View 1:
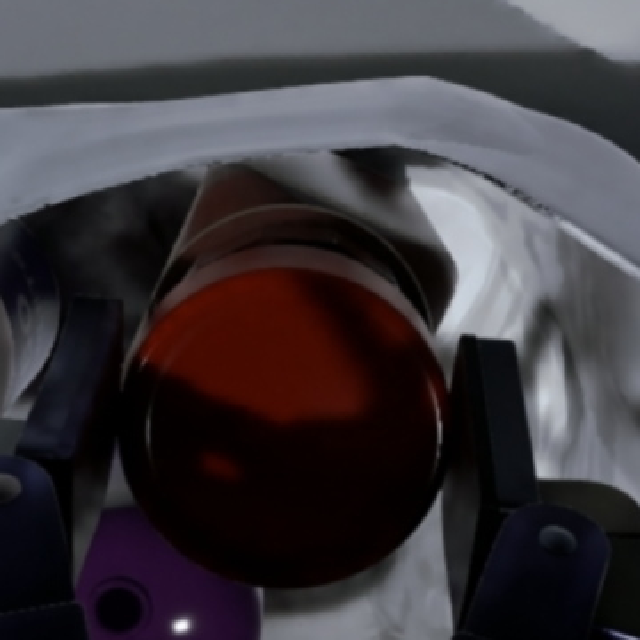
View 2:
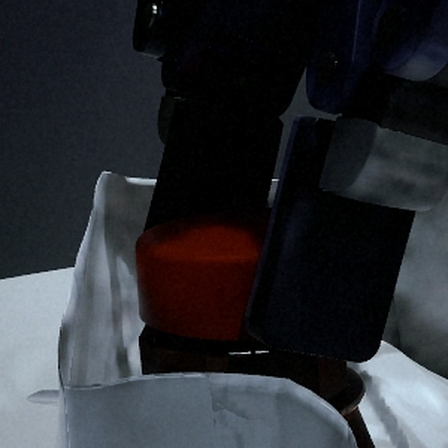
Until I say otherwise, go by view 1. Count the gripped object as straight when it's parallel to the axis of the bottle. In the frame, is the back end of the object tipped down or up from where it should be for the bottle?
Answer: down
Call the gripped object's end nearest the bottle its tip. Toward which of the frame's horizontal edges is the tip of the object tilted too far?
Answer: Toward the top edge
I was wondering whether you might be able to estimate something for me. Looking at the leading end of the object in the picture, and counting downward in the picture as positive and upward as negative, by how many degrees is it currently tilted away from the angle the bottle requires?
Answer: -2.2°
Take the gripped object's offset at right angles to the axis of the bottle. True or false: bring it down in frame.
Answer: False
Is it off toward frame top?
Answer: No
